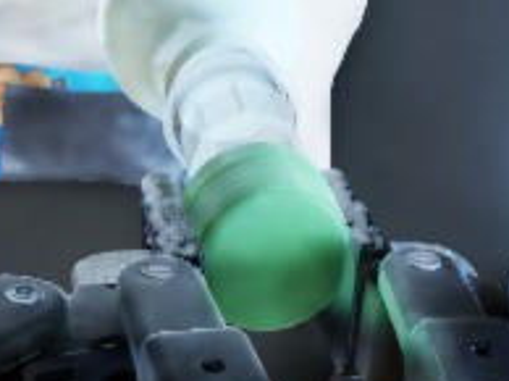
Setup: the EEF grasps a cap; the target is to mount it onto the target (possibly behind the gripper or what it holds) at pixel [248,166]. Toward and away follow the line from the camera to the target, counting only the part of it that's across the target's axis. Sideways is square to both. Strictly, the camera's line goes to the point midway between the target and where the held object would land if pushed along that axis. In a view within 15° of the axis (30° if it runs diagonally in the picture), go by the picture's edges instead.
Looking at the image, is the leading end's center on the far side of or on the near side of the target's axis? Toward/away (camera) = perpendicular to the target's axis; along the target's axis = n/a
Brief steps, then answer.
Leading end at [254, 213], target at [248, 166]
Gap along the axis ≈ 6.2 mm
Pushed straight on, it lands at [248, 194]
Its miss has a component of 27.4 px to the far side
Scale that way ≈ 5.05 px/mm
Offset = 27.4 / 5.05 = 5.4 mm
=> Far side
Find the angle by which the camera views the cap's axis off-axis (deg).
29°
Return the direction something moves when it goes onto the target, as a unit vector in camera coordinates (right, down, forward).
[0.02, -0.47, 0.88]
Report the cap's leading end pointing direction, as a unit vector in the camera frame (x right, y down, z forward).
[0.01, -0.40, 0.92]
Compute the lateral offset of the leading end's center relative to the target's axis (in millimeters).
5.6 mm
